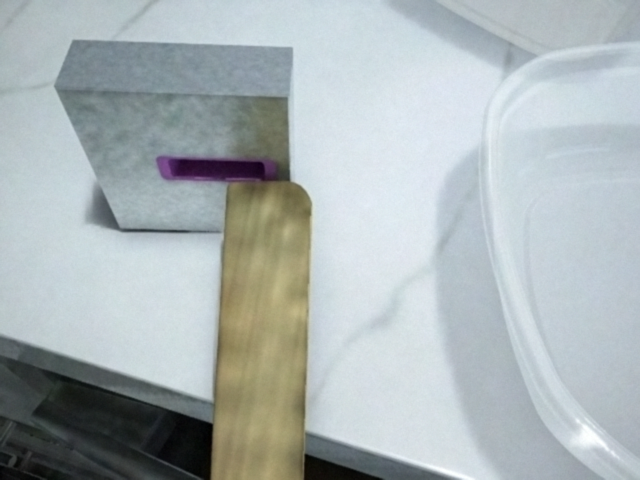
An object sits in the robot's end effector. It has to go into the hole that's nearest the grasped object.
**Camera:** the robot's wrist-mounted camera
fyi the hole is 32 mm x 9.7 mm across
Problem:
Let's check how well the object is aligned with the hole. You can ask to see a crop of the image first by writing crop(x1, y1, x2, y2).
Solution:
crop(80, 130, 430, 480)
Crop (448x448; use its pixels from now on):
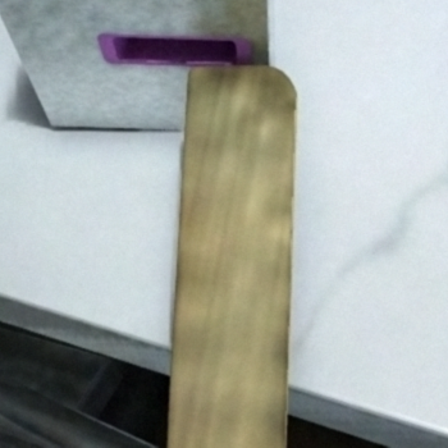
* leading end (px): (245, 69)
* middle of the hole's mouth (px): (175, 51)
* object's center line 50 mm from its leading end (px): (233, 245)
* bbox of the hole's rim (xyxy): [111, 36, 237, 65]
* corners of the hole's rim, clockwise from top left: (111, 36), (235, 40), (237, 65), (118, 61)
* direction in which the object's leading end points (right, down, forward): [0.01, -0.87, 0.49]
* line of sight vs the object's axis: 55°
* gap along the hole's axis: 1.8 mm
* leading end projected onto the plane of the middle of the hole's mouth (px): (245, 64)
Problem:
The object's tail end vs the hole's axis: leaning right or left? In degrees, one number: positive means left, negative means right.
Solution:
-1
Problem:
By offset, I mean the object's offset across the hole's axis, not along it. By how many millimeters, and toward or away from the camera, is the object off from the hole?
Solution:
1.5 mm away from the camera.
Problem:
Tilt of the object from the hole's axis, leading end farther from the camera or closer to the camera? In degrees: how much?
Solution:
closer, 4°
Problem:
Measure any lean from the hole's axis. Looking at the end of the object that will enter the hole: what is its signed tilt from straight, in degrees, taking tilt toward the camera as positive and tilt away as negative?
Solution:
4°
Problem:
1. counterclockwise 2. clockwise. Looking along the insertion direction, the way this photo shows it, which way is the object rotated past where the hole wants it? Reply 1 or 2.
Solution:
2
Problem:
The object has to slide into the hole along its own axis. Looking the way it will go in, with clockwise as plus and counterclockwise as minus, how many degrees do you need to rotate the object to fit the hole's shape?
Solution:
-4°
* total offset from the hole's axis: 18.7 mm
